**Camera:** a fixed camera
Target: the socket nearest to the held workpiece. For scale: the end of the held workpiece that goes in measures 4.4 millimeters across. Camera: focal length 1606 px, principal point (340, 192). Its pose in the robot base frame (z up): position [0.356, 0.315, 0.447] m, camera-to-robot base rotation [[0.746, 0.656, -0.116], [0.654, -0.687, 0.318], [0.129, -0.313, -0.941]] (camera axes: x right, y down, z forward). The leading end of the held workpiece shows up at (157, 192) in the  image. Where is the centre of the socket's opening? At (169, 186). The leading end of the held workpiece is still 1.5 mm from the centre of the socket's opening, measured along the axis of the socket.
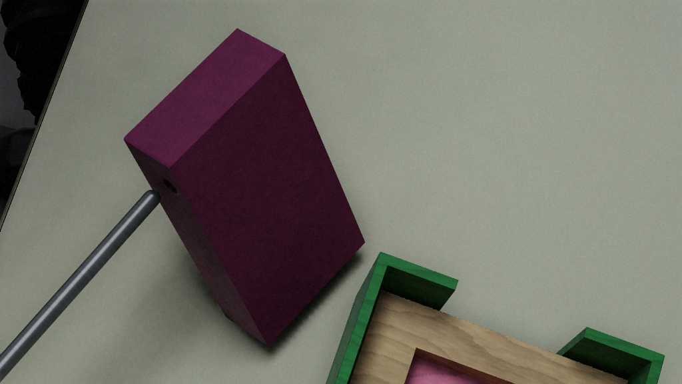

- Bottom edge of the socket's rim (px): (177, 193)
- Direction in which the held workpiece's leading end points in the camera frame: [0.60, -0.72, 0.36]
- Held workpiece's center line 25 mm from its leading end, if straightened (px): (87, 261)
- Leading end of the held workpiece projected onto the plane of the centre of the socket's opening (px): (161, 187)
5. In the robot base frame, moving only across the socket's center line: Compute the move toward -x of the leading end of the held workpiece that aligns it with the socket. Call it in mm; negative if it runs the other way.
-3
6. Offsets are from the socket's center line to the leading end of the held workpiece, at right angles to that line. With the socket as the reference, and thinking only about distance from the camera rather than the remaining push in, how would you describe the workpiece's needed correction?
Closer to the camera
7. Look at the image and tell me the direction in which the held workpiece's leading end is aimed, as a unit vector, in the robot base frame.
[-0.07, 1.00, -0.04]
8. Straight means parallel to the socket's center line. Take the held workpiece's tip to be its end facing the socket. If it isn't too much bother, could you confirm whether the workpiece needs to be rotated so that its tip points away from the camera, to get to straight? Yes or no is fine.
No
